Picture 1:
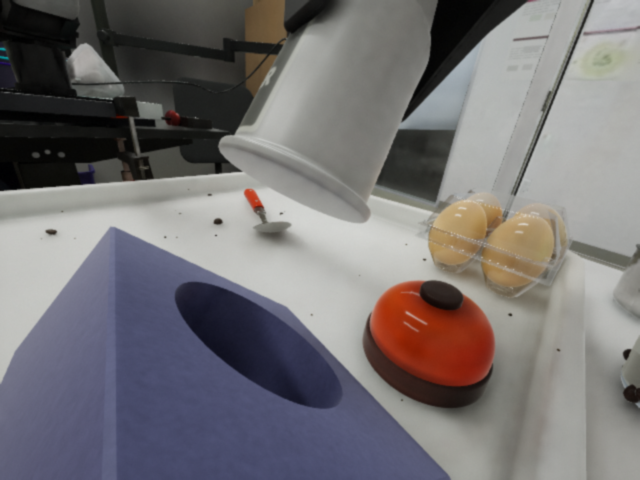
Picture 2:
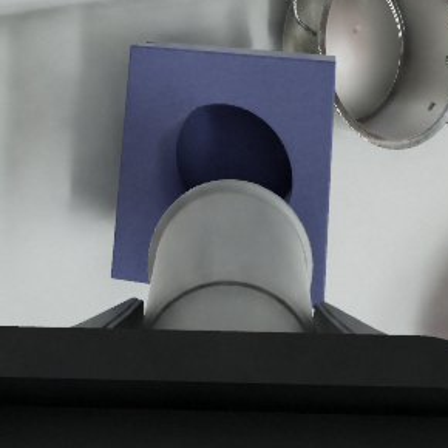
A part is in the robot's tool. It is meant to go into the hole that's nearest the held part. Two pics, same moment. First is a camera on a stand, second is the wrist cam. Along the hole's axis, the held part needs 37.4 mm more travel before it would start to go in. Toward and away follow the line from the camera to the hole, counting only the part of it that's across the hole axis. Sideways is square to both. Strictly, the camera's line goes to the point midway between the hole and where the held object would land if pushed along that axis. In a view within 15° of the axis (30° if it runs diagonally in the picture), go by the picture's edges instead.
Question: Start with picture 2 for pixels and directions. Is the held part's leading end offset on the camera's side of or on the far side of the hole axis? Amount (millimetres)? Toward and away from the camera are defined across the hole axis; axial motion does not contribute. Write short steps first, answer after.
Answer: Picture 2: leading end at (230, 261), hole at (219, 177)
Picture 1: leading end at (293, 190), hole at (264, 335)
Let g be the gap along the axis, d the offset away from picture 2's camera, and s the offset to the right in picture 2
s ≈ 15.1 mm
In picture 2 it looks 15.7 mm out along the axis: 0.28 g + 0.95 d - 0.11 s = 15.7
In picture 1 it looks 36.5 mm out along the axis: 0.96 g + 0.28 d - 0.08 s = 36.5
Solving: g = 37.1 mm, d = 7.3 mm
=> Far side, 7.3 mm
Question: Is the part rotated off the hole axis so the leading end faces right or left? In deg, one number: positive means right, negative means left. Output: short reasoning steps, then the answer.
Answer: Leading end at (230, 261)
30 mm back along its center line: (228, 318)
If it were straight, that would be at (210, 307)
The difference has a component of 21.8 px right
At about 4.41 px/mm, that's 21.8 / 4.41 = 4.9 mm
Its tail end leans asin(4.9 / 30) = 9° that way, so its leading end points left
=> -9
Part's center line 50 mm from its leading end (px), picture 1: (366, 39)
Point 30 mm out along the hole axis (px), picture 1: (327, 243)
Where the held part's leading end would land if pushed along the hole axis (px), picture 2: (247, 220)
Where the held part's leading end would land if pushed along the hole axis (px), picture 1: (217, 298)
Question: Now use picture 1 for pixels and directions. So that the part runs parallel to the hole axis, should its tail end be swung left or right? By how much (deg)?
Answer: Right, 9 deg
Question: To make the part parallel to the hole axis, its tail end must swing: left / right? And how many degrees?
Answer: Right, 9 deg
